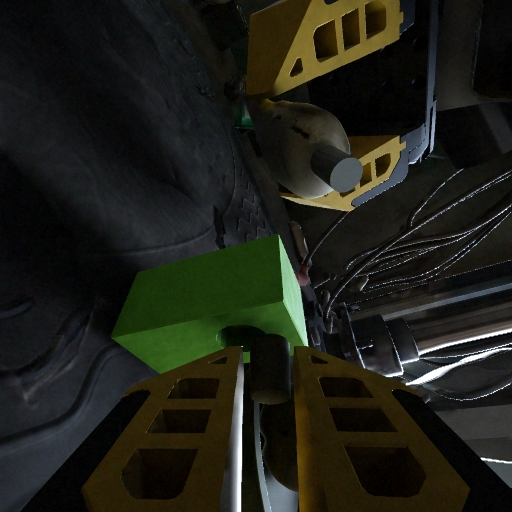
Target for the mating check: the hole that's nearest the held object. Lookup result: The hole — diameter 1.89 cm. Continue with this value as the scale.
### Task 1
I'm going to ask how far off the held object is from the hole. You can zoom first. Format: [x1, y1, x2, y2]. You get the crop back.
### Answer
[190, 280, 360, 450]
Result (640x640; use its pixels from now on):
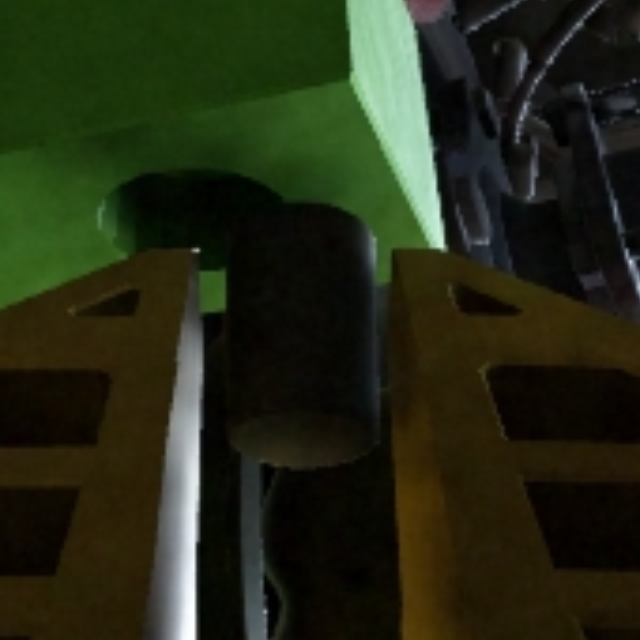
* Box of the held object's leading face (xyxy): [226, 198, 373, 276]
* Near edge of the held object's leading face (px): [302, 198]
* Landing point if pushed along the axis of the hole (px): [298, 210]
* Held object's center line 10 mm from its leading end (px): [301, 344]
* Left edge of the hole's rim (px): [97, 221]
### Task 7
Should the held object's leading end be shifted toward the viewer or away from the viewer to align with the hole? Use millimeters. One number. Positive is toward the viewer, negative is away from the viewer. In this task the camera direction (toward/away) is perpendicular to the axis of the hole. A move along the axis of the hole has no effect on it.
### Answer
-2
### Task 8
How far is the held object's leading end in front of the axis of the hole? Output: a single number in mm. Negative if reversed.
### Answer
2
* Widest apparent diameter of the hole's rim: 195 px
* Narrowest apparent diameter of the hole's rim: 102 px
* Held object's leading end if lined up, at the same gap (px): [194, 251]
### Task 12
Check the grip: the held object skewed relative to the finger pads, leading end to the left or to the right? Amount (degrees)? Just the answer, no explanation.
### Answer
0°
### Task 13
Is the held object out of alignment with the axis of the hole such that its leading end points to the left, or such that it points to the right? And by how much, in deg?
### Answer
1° right
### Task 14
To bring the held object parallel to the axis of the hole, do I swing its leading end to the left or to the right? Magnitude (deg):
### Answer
1° left
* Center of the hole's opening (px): [195, 222]
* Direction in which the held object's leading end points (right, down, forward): [0.02, -0.68, 0.74]
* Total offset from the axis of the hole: 10 mm
